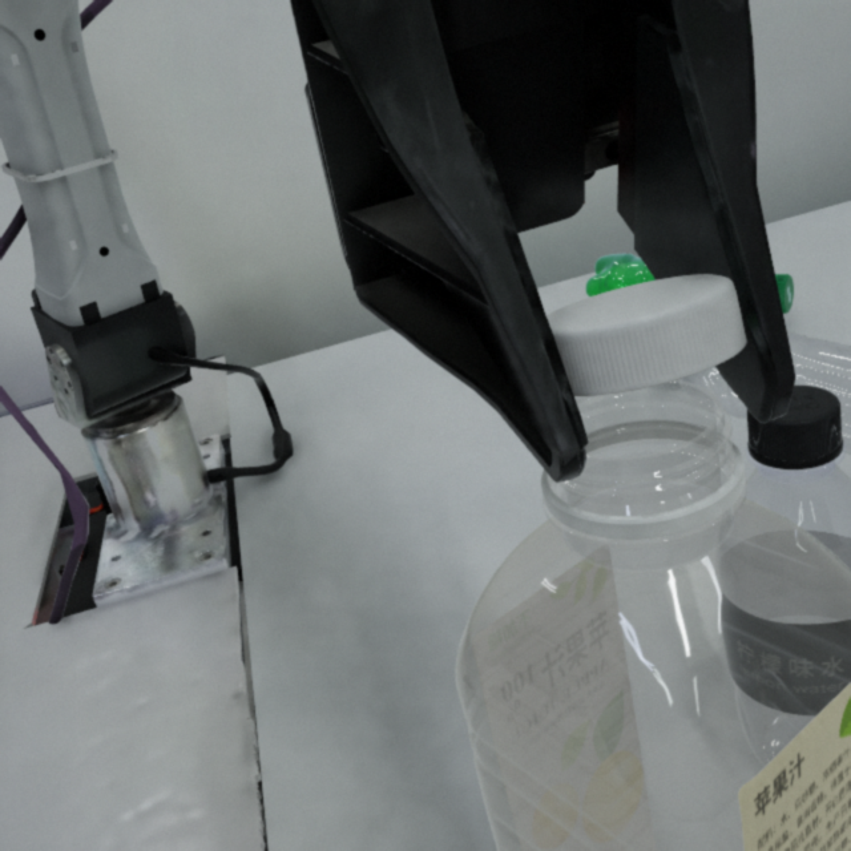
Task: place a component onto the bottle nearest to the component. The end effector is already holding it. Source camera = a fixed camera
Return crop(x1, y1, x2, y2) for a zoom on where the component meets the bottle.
crop(440, 280, 790, 630)
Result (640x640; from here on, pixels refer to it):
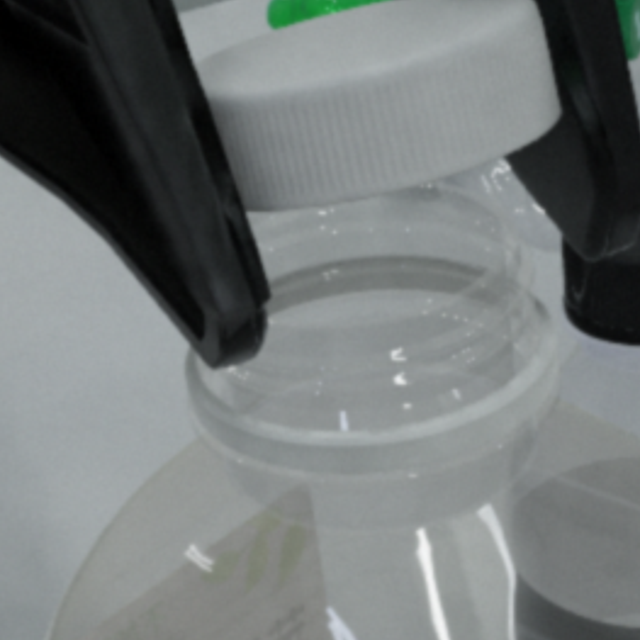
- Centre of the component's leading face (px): (371, 150)
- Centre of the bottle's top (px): (352, 247)
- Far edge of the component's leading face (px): (368, 111)
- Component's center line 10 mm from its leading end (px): (351, 60)
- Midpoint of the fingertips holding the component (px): (443, 217)
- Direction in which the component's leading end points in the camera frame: [0.27, 0.93, 0.24]
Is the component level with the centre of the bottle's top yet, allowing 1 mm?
No
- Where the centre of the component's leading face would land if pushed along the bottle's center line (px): (382, 238)
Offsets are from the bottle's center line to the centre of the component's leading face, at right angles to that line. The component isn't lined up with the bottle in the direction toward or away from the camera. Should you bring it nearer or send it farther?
Nearer
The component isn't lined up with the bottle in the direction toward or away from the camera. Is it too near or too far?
Too far
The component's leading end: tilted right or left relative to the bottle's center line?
Right
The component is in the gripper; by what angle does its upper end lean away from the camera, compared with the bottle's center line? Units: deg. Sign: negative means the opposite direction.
+11
